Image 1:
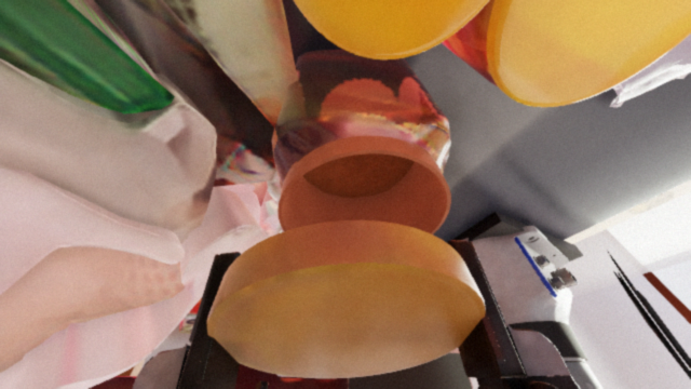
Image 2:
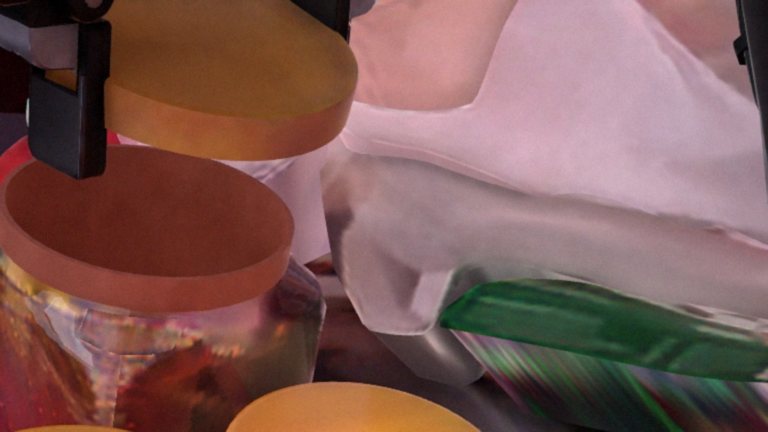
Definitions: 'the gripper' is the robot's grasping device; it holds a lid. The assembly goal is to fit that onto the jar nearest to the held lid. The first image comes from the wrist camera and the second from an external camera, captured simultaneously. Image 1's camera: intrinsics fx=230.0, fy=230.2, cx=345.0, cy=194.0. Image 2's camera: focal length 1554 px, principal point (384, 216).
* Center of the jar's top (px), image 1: (364, 219)
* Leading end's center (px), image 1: (347, 303)
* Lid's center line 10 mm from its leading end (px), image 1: (349, 336)
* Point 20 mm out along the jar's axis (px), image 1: (369, 261)
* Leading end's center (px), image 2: (193, 74)
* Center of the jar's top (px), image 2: (149, 206)
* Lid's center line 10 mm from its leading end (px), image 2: (202, 38)
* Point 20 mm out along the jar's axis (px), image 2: (158, 134)
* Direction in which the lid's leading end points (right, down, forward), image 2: [-0.26, 0.82, 0.51]
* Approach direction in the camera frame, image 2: [-0.18, 0.88, 0.43]
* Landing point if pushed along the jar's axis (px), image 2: (176, 199)
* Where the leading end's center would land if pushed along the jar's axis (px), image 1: (343, 221)
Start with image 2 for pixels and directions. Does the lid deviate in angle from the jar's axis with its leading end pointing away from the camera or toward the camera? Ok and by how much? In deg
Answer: 6° away
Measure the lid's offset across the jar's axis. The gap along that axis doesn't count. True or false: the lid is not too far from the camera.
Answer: False
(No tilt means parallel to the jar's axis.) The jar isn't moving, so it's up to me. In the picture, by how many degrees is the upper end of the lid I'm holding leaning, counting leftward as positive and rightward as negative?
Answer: -4°
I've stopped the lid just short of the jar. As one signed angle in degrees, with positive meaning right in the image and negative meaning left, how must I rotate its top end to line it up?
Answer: -4°
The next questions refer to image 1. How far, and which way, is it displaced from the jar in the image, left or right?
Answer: 9.1 mm left
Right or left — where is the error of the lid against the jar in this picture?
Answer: Left
